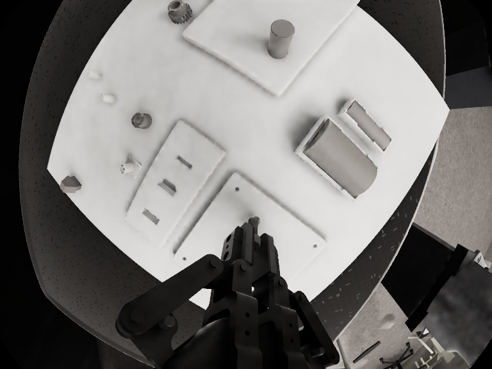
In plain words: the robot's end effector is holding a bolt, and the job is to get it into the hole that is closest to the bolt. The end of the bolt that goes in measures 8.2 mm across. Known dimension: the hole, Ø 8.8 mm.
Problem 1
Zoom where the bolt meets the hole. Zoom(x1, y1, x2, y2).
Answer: zoom(200, 180, 300, 280)
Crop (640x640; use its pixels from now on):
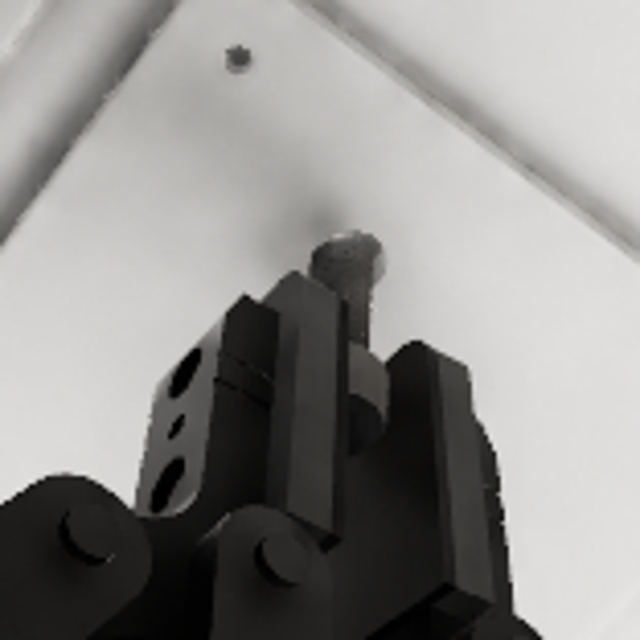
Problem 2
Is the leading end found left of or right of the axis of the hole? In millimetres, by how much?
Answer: Left, 1 mm
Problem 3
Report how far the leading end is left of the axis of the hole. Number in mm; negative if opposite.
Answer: 1
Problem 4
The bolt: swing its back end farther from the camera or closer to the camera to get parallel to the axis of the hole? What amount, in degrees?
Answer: Closer, 21°
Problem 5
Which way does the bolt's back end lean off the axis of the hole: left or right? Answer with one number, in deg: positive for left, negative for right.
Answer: 1
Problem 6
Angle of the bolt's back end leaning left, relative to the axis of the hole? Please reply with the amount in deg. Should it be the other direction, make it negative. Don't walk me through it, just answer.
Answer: 1
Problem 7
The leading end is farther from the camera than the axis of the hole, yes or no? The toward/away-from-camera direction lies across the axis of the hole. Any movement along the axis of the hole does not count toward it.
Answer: No
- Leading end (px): (341, 260)
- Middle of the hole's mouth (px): (352, 261)
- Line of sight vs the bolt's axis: 43°
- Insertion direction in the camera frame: [0.05, -0.20, 0.98]
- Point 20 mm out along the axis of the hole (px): (351, 323)
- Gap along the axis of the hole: 6 mm
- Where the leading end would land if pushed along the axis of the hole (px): (342, 243)
